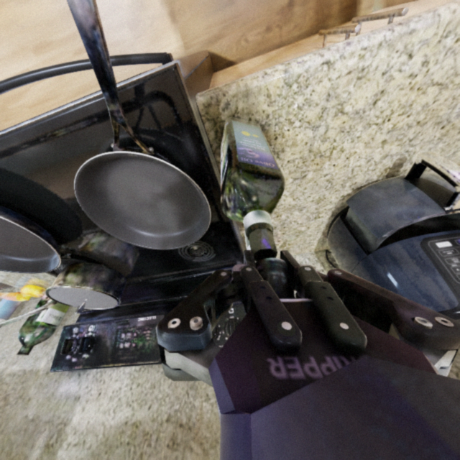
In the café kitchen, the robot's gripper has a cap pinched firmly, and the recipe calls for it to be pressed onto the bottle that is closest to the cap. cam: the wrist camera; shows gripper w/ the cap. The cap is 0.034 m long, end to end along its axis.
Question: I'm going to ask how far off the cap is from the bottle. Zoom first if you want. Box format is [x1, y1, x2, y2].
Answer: [210, 200, 310, 300]
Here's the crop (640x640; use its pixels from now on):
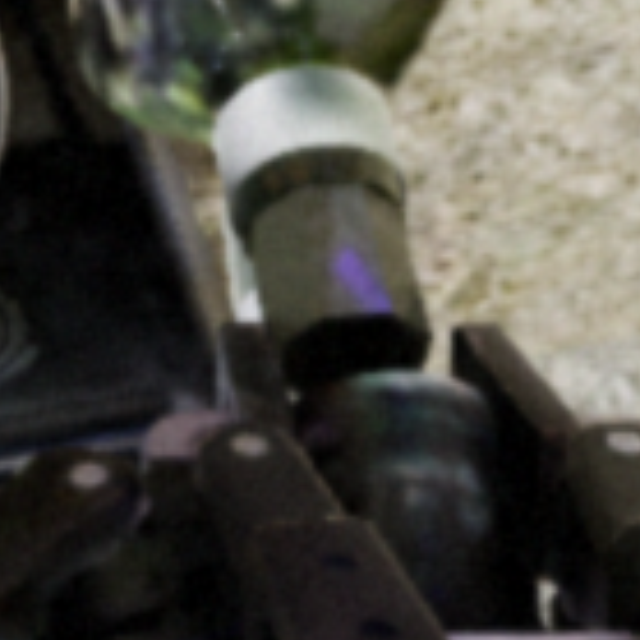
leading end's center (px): (379,430)
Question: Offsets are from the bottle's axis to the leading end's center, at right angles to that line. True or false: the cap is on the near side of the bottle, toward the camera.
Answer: True
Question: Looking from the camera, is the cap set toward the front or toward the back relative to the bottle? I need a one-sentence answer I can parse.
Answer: It is set toward the front.
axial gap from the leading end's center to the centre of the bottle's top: 1.40 cm
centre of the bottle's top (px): (349,360)
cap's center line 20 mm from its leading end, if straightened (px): (409,568)
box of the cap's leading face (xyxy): [270, 370, 491, 482]
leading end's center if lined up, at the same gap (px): (366,442)
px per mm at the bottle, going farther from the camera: 3.6
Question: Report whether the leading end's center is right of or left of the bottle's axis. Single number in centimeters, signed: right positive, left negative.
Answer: 0.22
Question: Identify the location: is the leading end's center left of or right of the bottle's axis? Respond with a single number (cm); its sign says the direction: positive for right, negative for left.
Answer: 0.22
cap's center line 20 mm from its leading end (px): (404,568)
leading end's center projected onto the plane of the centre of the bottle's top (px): (361,348)
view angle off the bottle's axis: 57.8 degrees
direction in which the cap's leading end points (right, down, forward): [0.00, -0.74, 0.67]
